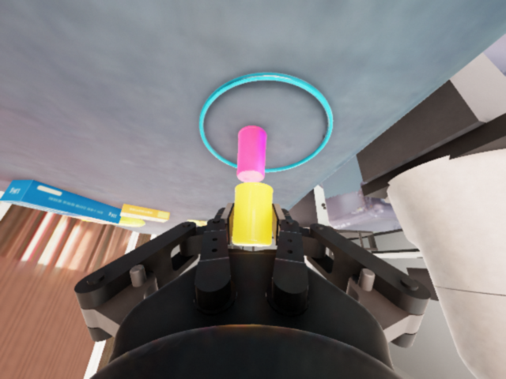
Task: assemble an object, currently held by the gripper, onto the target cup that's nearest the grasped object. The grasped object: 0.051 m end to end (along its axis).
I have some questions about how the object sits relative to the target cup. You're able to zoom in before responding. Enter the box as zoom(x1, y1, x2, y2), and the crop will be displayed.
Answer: zoom(200, 160, 320, 280)
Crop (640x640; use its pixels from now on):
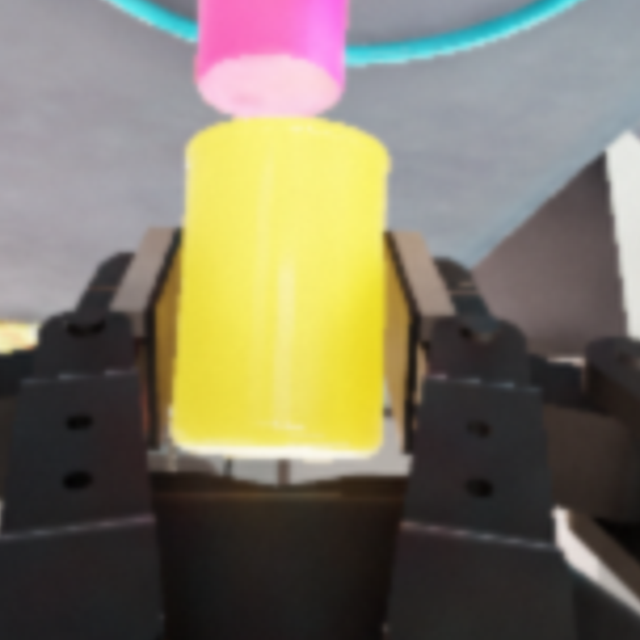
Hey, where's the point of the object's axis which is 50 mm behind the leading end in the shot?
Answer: (276, 443)
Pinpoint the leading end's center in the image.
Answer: (286, 159)
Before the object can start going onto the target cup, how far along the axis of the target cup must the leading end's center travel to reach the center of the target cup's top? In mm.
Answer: 14.2 mm
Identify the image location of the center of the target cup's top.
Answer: (269, 93)
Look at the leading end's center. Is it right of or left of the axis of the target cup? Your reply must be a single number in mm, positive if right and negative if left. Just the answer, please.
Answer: 3.8
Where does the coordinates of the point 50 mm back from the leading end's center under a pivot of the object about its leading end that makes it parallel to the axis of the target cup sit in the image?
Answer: (276, 443)
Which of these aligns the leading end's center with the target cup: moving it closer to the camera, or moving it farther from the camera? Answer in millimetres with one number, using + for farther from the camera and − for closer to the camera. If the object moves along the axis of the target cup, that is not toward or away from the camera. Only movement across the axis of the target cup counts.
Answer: 1.3
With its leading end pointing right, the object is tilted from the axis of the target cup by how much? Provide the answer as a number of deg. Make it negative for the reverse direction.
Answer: 0
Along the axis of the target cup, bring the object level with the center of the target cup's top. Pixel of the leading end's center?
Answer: (289, 91)
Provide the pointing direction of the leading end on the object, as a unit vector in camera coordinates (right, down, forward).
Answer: [0.04, -0.92, 0.39]
